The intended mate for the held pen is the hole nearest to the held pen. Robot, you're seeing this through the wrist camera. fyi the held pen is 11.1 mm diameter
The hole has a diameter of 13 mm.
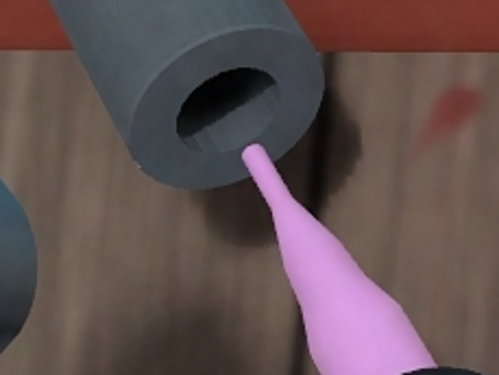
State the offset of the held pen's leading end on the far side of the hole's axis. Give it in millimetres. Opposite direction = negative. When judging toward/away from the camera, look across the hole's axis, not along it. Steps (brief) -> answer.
Leading end at [252, 153], hole at [228, 111]
Gap along the axis ≈ 2.3 mm
Pushed straight in, it lands at [245, 140]
Its miss has a component of 33.8 px farther from the camera
Scale that way ≈ 5.63 px/mm
Offset = 33.8 / 5.63 = 6.0 mm
Answer: 6.0
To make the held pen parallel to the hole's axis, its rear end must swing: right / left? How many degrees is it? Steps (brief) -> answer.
Leading end at [252, 153]
30 mm back along its center line: [356, 333]
If it were straight, that would be at [359, 333]
The difference has a component of 2.1 px left
At about 9.2 px/mm, that's 2.1 / 9.2 = 0.2 mm
Its rear end leans asin(0.2 / 30) = 0° that way
Answer: 0 degrees
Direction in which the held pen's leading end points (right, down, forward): [-0.41, -0.66, 0.63]
